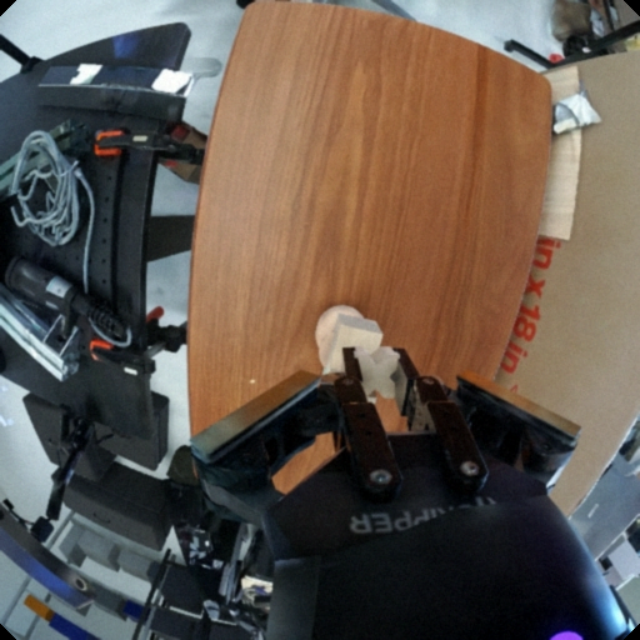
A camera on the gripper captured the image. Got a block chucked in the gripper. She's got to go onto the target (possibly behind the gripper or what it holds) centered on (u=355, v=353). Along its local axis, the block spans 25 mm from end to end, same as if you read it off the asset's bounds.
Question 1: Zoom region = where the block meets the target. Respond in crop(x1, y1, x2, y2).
crop(270, 290, 410, 430)
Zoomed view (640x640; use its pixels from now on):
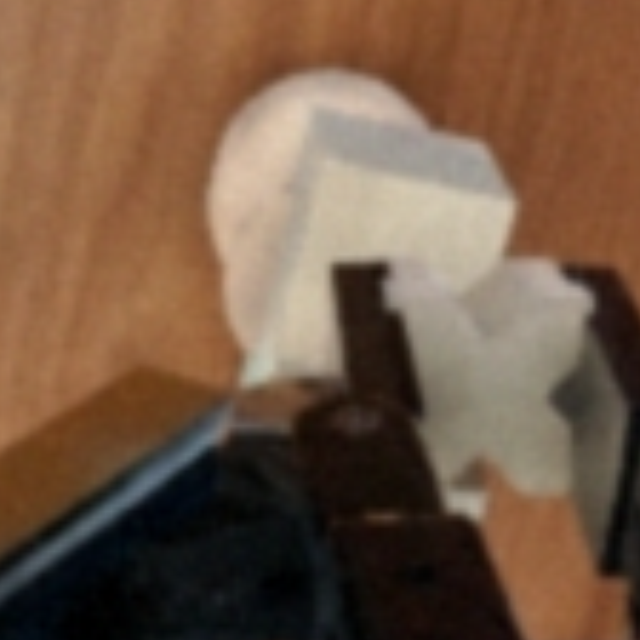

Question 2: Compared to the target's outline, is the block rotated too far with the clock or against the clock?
against

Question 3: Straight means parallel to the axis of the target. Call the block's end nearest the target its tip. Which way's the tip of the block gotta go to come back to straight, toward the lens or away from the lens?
Toward

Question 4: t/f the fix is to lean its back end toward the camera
false

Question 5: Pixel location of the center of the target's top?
(391, 289)

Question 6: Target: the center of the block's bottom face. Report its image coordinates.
(454, 346)

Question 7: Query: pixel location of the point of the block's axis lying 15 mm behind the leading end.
(472, 375)

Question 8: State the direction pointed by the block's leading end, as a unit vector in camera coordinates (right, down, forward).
[0.01, -0.09, 1.00]

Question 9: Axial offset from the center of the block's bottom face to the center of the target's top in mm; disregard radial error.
24.1 mm

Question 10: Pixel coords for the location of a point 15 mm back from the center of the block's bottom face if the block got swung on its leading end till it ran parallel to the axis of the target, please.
(469, 401)

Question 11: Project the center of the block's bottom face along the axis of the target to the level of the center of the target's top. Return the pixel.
(433, 272)

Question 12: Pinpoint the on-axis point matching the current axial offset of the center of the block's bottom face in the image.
(407, 365)
